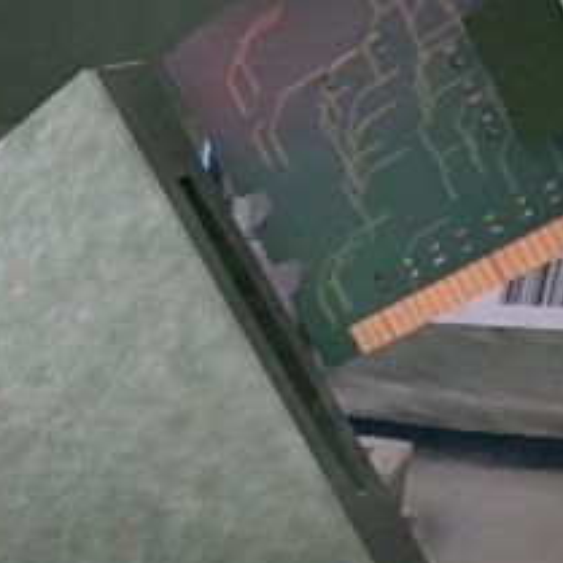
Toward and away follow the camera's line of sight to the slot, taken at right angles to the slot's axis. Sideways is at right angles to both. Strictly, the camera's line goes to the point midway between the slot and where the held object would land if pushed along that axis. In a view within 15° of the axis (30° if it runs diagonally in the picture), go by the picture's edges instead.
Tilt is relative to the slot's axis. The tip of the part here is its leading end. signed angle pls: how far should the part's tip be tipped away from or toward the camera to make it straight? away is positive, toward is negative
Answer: +8.6°

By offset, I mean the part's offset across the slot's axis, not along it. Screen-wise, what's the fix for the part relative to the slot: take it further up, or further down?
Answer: Take it further down on the screen.
